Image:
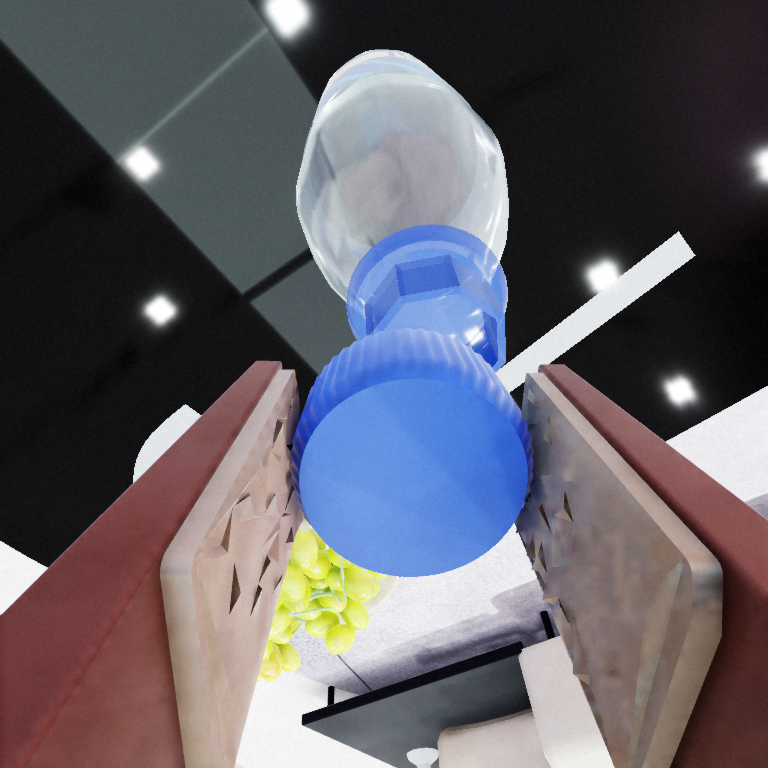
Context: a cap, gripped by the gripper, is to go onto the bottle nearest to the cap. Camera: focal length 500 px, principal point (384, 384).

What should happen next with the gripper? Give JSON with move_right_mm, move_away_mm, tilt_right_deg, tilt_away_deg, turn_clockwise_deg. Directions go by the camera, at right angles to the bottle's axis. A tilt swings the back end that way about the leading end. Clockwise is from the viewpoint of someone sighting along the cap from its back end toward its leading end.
{"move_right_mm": 7.1, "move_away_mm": -1.0, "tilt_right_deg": -1, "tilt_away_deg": 17, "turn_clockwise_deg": 0}
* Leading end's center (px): (406, 427)
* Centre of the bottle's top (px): (438, 351)
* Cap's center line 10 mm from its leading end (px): (410, 460)
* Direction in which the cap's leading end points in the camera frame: [-0.01, -0.35, 0.94]
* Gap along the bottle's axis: 16.7 mm
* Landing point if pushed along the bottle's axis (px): (398, 363)
